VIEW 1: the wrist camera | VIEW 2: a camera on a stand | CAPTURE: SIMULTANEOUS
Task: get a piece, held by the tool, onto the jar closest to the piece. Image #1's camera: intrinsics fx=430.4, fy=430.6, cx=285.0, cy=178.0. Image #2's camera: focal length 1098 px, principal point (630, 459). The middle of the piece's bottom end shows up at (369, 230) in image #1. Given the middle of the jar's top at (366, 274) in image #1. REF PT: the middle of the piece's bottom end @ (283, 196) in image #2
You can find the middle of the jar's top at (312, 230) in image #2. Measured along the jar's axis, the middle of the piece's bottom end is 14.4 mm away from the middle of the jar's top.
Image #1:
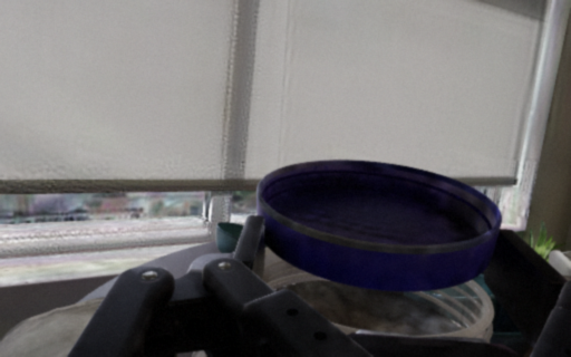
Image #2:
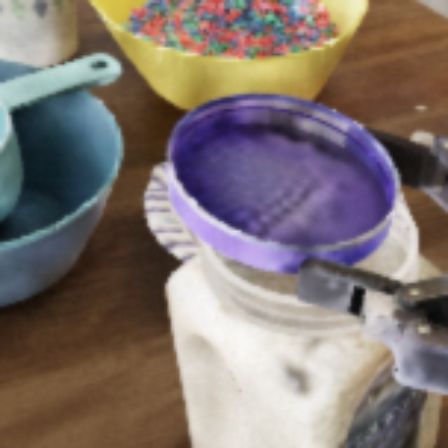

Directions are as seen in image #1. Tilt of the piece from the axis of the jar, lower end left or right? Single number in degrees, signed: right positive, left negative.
1
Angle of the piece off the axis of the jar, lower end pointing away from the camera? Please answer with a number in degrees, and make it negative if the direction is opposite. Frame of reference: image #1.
9
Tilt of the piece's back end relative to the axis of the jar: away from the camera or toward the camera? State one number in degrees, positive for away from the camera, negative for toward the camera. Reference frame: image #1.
-9
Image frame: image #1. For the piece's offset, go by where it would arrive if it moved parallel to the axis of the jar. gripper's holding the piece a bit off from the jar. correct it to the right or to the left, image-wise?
to the right
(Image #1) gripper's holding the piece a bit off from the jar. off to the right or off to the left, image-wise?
to the left
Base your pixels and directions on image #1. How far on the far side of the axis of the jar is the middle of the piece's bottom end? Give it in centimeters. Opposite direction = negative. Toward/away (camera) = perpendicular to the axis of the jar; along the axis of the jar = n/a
1.19
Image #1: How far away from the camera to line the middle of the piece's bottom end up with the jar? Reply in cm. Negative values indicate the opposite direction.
-1.19
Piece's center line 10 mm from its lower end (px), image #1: (371, 207)
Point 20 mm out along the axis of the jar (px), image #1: (373, 224)
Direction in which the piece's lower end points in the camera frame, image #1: [-0.05, 0.95, 0.31]
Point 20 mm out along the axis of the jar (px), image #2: (311, 192)
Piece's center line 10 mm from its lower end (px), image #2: (286, 178)
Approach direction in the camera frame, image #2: [-0.21, 0.63, 0.75]
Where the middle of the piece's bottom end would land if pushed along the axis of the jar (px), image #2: (284, 223)
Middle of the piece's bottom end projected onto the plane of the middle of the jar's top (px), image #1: (364, 263)
